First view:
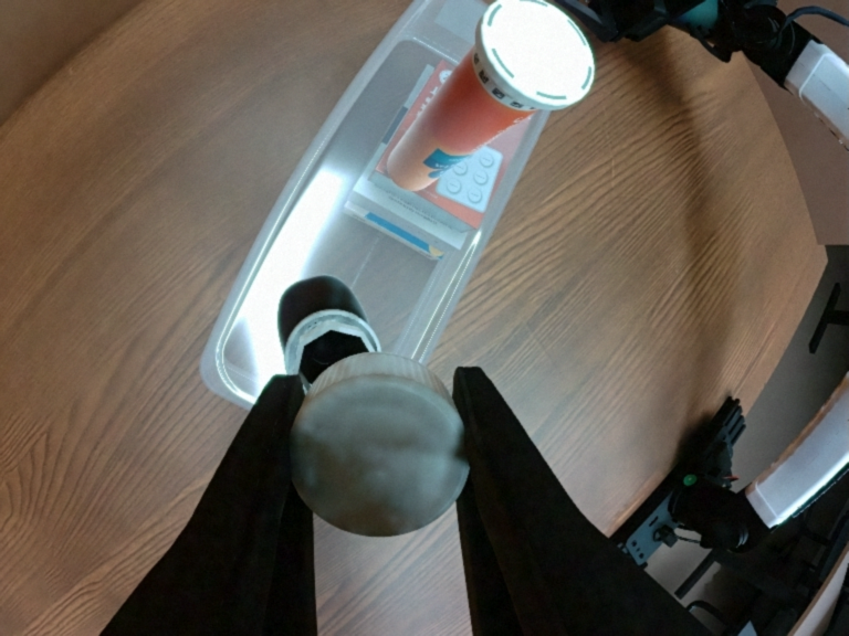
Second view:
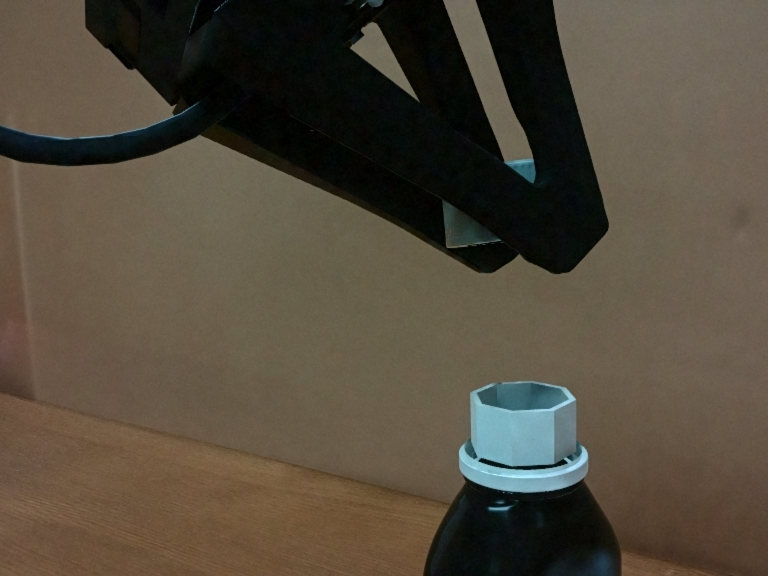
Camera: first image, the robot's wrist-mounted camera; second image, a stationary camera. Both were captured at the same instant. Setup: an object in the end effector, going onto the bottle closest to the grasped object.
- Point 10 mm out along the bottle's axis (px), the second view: (521, 354)
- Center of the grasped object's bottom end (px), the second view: (514, 240)
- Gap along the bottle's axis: 37.1 mm
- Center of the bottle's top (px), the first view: (336, 369)
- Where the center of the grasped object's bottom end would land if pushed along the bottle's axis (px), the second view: (516, 404)
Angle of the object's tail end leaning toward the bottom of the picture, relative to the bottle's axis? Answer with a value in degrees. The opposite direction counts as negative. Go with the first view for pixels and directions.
1
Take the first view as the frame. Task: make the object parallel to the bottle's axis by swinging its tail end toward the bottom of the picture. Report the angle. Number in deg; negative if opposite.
-1
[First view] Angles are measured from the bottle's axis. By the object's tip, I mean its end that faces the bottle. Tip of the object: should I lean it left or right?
Left.
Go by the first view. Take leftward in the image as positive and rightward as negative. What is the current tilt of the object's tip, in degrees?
-10°
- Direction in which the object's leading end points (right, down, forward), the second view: [0.12, 0.99, 0.02]
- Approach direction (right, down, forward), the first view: [-0.28, -0.09, 0.96]
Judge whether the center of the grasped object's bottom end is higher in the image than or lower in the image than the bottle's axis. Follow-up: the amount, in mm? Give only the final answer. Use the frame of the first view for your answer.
Lower, 3.8 mm
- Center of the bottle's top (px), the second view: (522, 396)
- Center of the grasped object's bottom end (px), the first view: (378, 428)
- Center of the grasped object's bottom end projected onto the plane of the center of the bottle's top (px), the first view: (355, 381)
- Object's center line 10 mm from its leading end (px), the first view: (378, 450)
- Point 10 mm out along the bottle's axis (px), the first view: (339, 377)
